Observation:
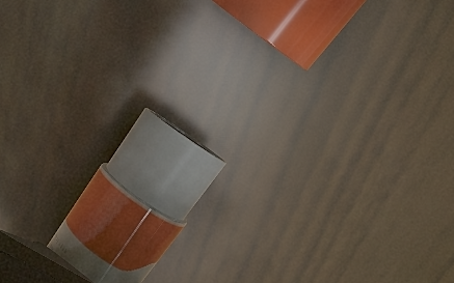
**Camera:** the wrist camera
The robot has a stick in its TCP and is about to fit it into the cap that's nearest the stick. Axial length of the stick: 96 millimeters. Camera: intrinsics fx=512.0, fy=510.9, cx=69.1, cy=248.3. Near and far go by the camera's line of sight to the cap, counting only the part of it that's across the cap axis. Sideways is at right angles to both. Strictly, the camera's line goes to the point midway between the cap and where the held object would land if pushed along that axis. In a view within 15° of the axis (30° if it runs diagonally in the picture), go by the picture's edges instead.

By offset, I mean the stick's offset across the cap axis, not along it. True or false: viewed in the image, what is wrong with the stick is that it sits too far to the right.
True
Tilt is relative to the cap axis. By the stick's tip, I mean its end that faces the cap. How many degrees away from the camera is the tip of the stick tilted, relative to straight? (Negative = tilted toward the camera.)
10°
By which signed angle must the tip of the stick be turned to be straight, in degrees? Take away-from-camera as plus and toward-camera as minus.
-10°
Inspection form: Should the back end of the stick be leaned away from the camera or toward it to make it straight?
The back end should be leaned 10° away from the camera.
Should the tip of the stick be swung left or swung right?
It should be swung right.
